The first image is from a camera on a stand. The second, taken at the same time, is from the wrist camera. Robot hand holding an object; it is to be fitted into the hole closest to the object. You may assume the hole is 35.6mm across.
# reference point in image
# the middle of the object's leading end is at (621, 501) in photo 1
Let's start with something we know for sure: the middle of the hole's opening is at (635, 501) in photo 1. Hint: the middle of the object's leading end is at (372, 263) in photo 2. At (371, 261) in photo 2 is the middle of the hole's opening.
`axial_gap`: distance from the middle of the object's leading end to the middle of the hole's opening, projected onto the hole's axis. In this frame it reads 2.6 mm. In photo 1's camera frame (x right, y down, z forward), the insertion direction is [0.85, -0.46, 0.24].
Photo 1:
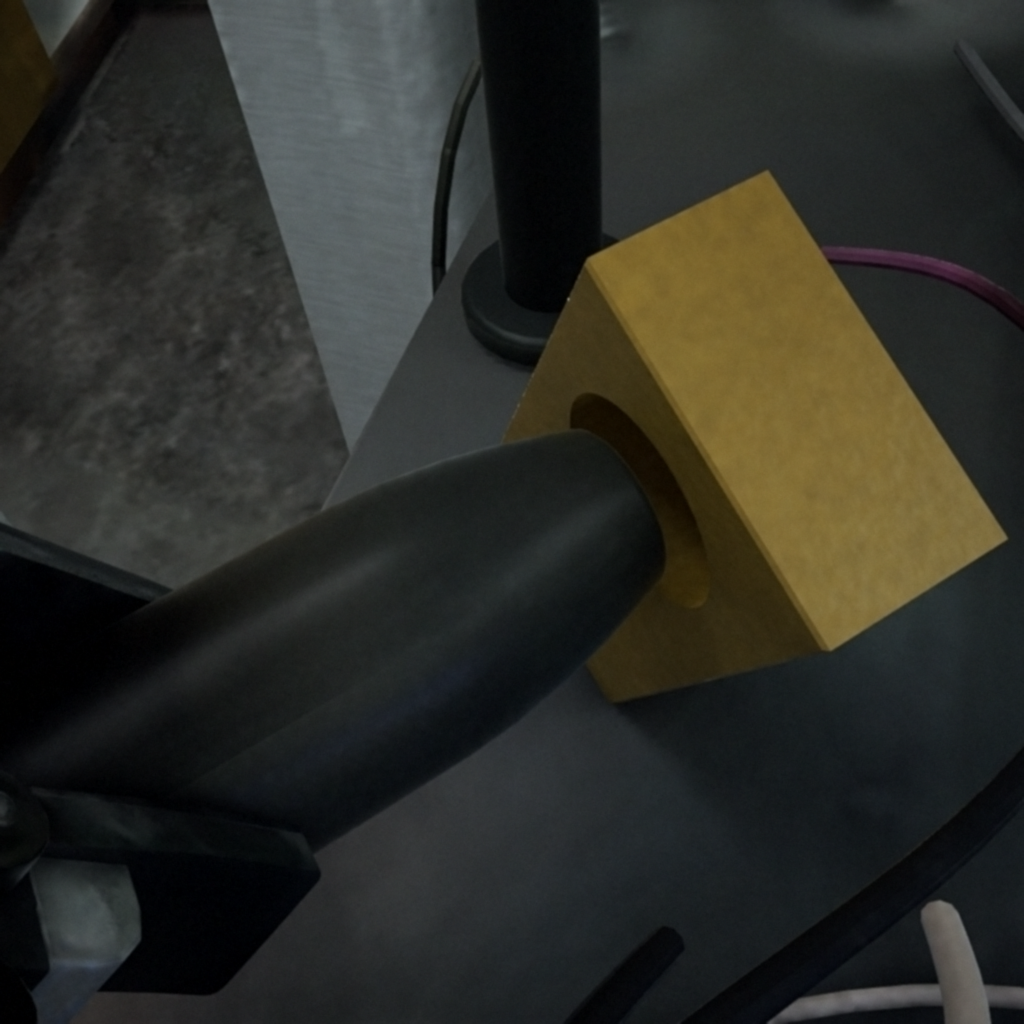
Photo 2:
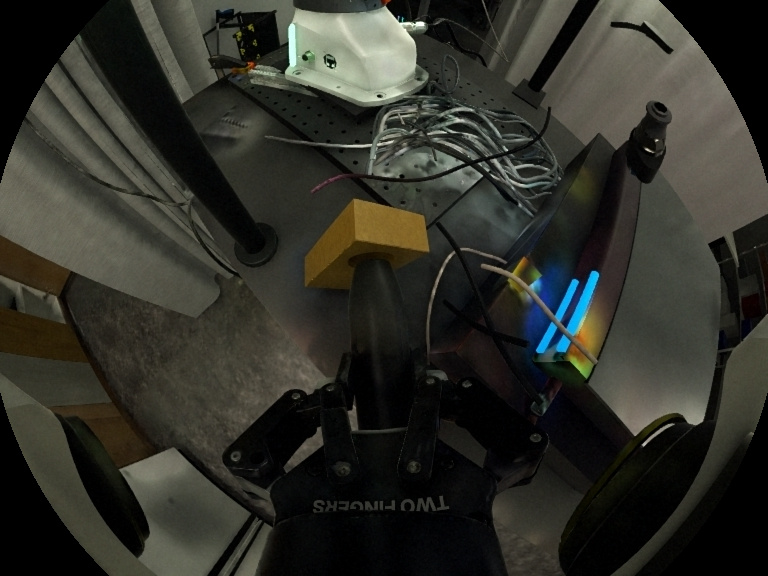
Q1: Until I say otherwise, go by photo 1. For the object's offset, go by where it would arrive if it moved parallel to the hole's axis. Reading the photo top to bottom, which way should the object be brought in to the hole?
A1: Toward the bottom

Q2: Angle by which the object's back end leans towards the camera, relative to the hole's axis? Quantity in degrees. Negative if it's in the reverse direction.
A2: 0

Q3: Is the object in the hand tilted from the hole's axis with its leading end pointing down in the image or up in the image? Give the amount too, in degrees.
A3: 1° up

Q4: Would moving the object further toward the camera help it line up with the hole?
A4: No

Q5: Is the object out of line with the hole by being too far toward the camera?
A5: Yes
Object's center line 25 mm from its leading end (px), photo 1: (474, 587)
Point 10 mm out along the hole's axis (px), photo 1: (578, 533)
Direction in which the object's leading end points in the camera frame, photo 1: [0.84, -0.48, 0.24]
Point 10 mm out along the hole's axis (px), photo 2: (372, 274)
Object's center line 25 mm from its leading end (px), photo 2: (375, 298)
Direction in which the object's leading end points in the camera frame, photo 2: [-0.09, -0.97, 0.22]
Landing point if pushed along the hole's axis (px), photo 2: (372, 260)
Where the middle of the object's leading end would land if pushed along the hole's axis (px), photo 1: (636, 492)

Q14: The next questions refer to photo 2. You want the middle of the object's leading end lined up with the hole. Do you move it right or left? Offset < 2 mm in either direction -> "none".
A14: none

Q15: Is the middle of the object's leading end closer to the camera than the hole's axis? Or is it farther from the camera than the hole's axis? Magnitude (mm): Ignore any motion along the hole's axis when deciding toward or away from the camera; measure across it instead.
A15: 2.5 mm closer
